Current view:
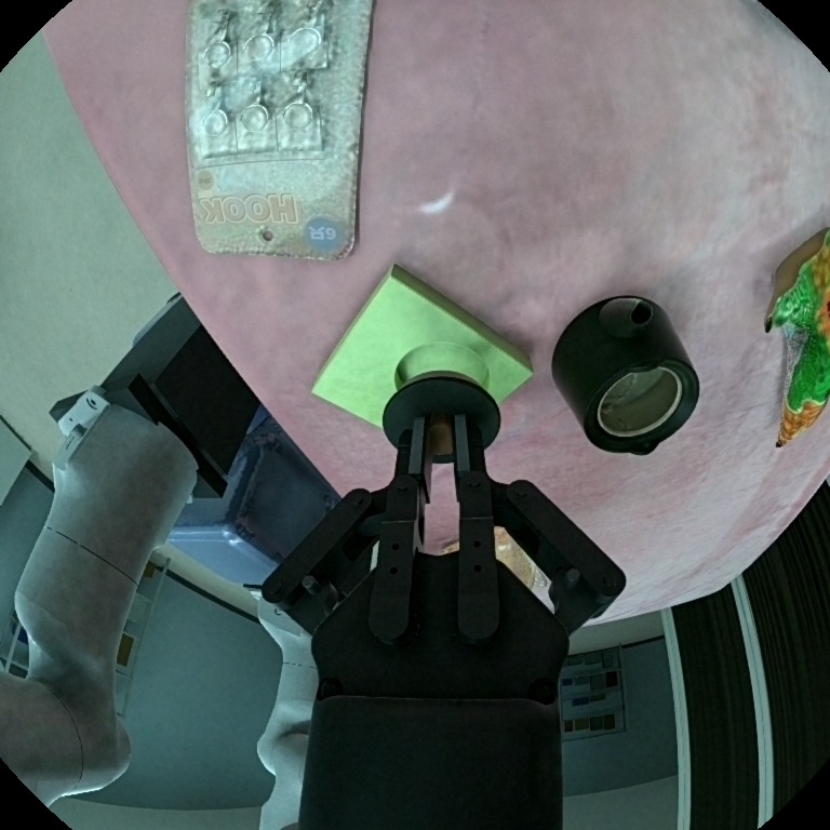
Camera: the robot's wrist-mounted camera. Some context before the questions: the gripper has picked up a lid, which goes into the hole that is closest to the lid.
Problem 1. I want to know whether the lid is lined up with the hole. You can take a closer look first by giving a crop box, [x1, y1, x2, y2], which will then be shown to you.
[270, 220, 550, 500]
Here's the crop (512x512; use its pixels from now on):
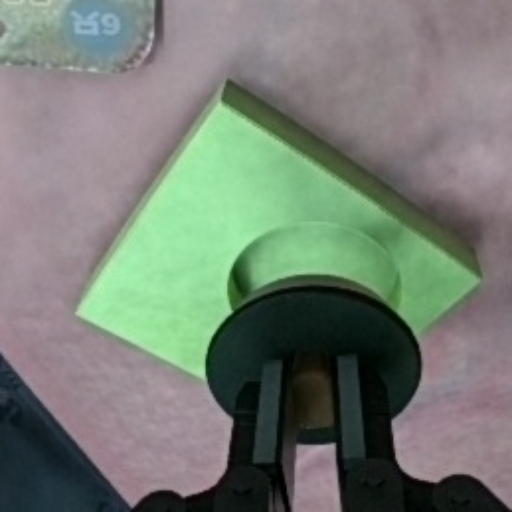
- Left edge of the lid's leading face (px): (225, 343)
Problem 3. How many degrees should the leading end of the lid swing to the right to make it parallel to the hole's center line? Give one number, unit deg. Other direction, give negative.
+1.1
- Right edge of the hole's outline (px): (401, 295)
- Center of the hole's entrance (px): (314, 294)
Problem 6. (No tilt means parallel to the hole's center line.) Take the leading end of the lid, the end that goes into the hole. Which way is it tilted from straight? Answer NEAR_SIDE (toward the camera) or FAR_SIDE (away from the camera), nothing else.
FAR_SIDE
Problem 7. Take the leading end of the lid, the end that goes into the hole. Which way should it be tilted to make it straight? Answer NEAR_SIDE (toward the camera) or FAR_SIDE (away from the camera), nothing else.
NEAR_SIDE
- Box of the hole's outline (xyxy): [227, 221, 401, 356]
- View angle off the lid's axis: 42.2°
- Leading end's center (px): (313, 343)
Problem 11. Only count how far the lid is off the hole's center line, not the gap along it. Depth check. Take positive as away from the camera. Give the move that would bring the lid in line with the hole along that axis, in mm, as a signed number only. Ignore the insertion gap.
+16.4
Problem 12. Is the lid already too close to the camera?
Yes
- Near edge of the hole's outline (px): (315, 221)
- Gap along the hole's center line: 42.0 mm
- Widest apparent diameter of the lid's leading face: 176 px
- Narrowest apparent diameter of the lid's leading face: 130 px
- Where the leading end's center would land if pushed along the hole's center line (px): (314, 257)
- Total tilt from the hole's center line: 2.0°
